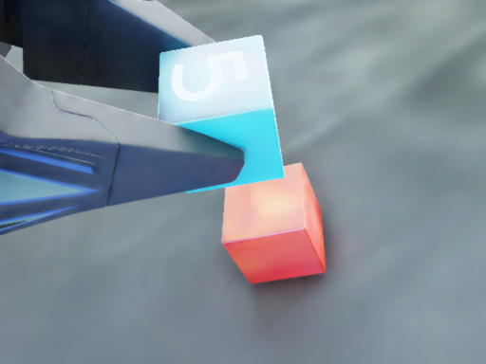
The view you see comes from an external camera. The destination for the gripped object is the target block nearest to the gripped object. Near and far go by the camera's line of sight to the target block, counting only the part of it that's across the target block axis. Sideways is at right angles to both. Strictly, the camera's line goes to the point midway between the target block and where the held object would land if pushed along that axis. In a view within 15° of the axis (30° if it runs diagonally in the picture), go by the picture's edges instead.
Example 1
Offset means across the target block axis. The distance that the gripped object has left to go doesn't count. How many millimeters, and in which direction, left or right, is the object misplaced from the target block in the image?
0.8 mm, left
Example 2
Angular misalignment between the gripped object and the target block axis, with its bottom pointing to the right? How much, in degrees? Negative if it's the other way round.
-9
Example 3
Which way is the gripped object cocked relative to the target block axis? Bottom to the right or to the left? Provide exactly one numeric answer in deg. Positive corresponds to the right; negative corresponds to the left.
-9
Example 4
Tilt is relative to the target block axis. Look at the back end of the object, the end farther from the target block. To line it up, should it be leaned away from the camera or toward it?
Away
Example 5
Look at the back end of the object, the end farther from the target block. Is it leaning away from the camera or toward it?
Toward it
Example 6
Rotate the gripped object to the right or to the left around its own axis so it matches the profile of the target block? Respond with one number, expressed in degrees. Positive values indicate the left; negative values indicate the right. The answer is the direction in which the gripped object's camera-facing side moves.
5
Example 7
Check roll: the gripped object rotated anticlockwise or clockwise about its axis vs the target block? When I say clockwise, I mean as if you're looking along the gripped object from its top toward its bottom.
anticlockwise
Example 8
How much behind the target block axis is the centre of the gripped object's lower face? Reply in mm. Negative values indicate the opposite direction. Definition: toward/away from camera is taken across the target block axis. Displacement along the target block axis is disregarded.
-1.5
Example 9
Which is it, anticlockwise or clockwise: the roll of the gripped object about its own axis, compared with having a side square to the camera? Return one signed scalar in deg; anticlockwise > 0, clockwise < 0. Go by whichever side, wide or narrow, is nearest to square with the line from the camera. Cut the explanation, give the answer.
-8
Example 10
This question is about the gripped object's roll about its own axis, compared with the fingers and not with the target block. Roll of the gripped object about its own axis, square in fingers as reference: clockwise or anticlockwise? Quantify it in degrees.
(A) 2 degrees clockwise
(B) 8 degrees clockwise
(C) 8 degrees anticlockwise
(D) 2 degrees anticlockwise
C
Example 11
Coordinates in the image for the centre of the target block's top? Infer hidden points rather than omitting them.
(262, 201)
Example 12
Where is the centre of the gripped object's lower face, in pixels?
(231, 149)
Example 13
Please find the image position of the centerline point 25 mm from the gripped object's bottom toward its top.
(215, 90)
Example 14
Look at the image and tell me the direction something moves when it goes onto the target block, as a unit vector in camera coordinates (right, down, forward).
[0.34, 0.61, 0.71]
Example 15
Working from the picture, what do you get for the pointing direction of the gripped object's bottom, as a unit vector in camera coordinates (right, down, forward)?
[0.16, 0.60, 0.79]
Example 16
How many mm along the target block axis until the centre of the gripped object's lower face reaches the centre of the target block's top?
30.0 mm
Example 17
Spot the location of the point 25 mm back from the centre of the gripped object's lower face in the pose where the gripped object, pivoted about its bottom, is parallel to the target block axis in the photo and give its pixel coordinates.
(200, 90)
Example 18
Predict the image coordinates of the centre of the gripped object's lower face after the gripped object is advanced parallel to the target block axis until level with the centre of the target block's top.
(262, 204)
